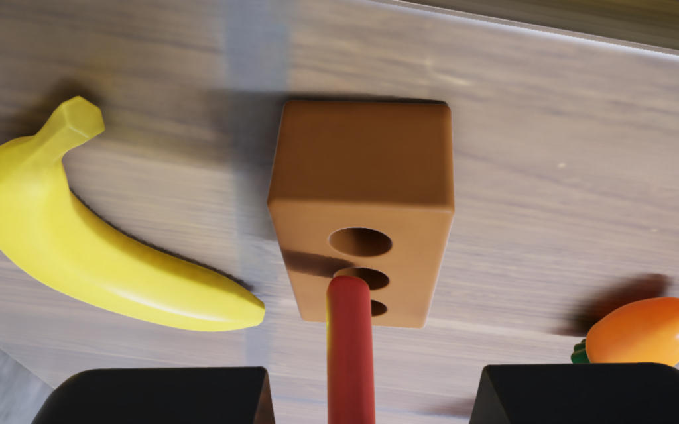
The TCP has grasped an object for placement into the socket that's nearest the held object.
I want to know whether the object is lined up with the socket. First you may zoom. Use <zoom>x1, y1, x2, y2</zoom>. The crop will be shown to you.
<zoom>220, 154, 490, 424</zoom>
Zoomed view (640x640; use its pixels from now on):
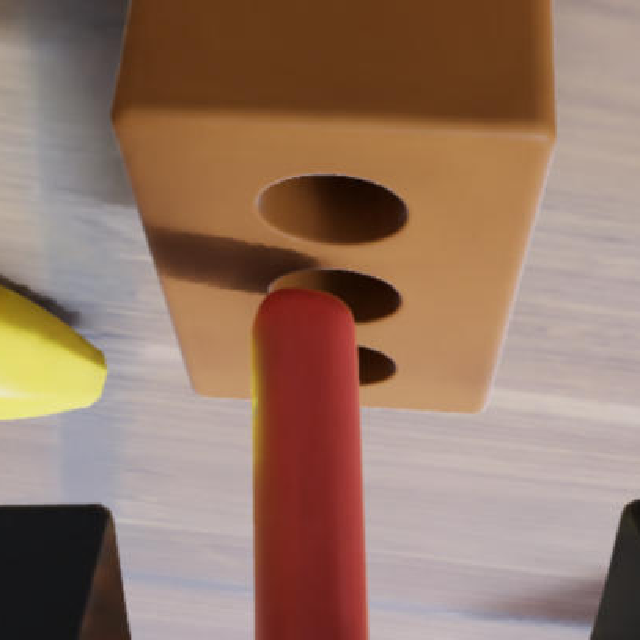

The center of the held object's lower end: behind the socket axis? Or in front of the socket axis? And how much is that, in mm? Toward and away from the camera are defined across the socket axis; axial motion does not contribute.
in front, 6.9 mm

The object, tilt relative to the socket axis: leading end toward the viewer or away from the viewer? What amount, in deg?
away, 10°

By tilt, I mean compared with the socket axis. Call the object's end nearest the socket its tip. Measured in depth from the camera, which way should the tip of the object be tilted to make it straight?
Toward the camera

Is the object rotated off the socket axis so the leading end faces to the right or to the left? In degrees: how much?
left, 1°

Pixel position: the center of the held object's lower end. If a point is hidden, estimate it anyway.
(302, 301)

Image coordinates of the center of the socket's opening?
(334, 297)

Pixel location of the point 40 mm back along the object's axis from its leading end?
(285, 568)

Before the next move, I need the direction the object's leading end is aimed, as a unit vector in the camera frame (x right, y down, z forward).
[0.06, -0.75, 0.66]

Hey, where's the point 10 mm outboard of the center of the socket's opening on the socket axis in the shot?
(330, 359)

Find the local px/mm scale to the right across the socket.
6.6

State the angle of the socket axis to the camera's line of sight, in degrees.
66°

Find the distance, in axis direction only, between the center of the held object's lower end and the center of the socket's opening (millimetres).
4.2 mm

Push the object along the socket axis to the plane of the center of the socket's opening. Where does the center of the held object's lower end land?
(304, 275)
